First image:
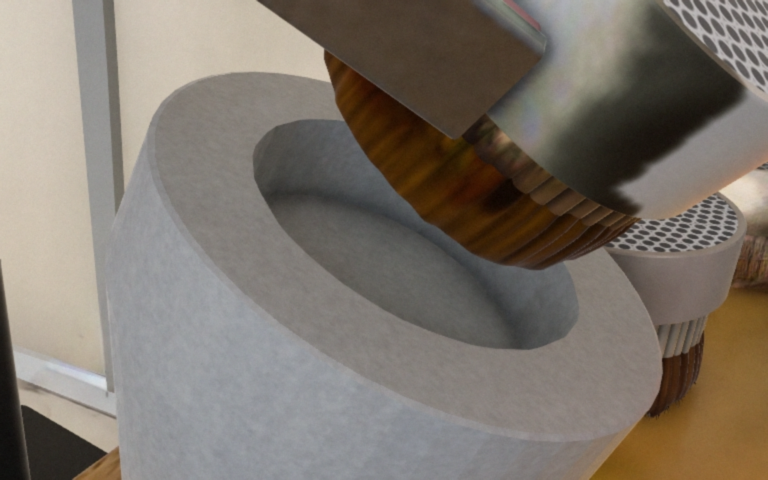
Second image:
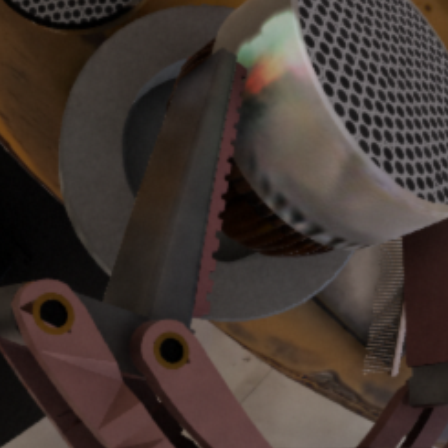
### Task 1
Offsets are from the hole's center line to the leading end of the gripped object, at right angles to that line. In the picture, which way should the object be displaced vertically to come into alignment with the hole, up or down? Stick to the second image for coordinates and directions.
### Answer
Up

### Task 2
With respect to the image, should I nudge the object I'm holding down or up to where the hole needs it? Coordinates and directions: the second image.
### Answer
up

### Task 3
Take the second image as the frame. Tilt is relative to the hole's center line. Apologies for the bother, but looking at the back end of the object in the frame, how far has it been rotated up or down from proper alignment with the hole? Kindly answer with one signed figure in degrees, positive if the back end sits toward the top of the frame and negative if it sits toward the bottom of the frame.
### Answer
+12°

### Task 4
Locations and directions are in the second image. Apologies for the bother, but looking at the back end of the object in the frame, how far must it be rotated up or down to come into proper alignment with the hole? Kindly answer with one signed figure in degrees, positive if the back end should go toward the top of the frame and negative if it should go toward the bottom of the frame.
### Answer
-12°

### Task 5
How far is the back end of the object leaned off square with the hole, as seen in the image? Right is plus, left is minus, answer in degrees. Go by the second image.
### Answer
18°

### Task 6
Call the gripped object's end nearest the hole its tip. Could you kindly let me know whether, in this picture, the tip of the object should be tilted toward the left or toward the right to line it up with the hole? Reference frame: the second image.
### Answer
The tip should be tilted toward the right.

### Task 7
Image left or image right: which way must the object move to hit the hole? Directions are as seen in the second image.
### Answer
Image left
